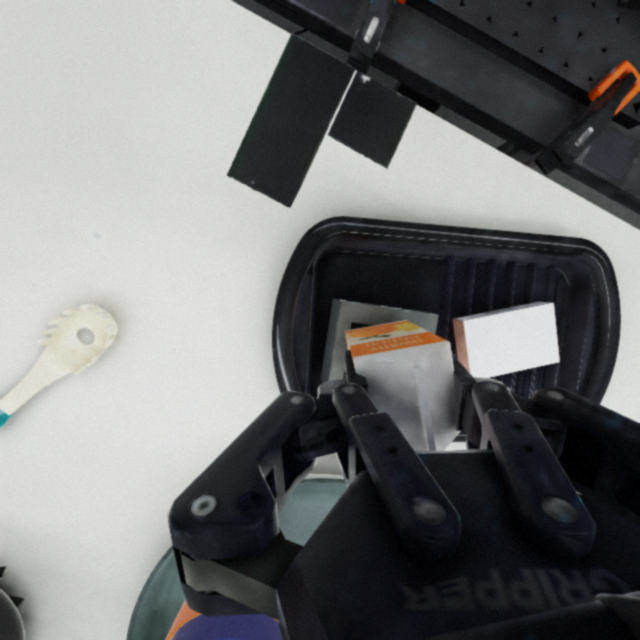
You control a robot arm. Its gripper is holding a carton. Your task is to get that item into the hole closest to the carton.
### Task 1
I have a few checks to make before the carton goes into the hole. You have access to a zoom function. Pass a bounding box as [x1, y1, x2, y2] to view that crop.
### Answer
[250, 230, 510, 490]
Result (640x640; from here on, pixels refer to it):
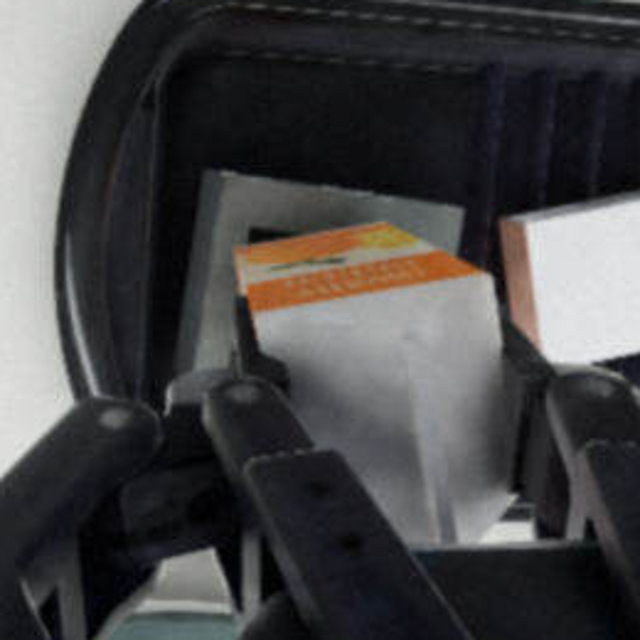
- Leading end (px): (320, 304)
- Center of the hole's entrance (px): (312, 307)
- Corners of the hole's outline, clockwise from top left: (249, 226), (396, 246), (373, 385), (227, 369)
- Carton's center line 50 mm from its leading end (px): (358, 357)
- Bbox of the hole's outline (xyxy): [227, 226, 396, 385]
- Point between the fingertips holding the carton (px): (355, 335)
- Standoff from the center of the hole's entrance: 8 mm
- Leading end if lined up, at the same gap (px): (321, 314)
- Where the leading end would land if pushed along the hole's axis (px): (311, 298)
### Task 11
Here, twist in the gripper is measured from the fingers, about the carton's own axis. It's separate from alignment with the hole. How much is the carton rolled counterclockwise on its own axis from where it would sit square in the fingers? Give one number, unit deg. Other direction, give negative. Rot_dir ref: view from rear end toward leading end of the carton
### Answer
9
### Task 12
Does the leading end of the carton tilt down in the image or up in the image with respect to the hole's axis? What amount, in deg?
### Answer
0°
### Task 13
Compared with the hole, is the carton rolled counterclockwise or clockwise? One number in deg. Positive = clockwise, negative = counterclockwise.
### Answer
-19
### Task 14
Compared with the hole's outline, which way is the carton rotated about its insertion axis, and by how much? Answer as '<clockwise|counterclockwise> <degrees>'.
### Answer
counterclockwise 19
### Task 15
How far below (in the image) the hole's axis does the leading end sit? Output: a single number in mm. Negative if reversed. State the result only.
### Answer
-2
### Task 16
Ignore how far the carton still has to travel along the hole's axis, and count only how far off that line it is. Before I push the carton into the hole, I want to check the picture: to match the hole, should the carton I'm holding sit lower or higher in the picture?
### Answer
lower
